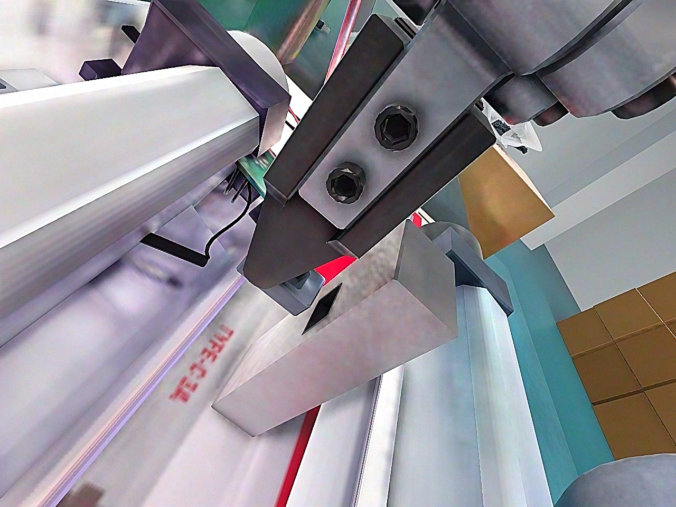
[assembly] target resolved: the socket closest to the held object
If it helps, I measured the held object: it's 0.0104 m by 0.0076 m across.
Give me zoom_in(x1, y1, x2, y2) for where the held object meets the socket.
zoom_in(260, 260, 360, 360)
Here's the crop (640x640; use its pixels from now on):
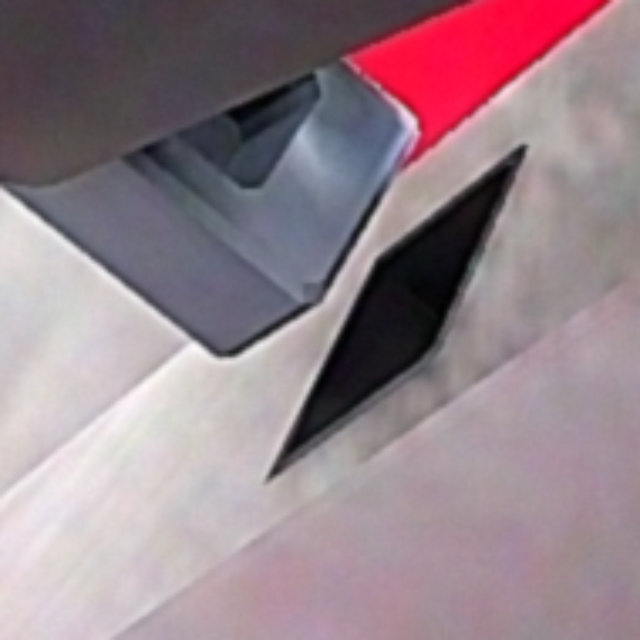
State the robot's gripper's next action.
Roll the held object 13° counterclockwise, as seen from its back end. Then guide it straight in.
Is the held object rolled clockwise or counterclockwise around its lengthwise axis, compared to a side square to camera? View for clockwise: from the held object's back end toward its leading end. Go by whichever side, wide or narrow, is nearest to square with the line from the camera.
Counterclockwise
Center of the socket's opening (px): (402, 304)
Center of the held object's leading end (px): (331, 243)
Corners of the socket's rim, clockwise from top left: (379, 263), (516, 156), (431, 352), (282, 460)
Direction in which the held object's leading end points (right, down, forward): [0.74, 0.64, 0.19]
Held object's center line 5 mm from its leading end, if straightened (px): (239, 164)
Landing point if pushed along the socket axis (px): (401, 303)
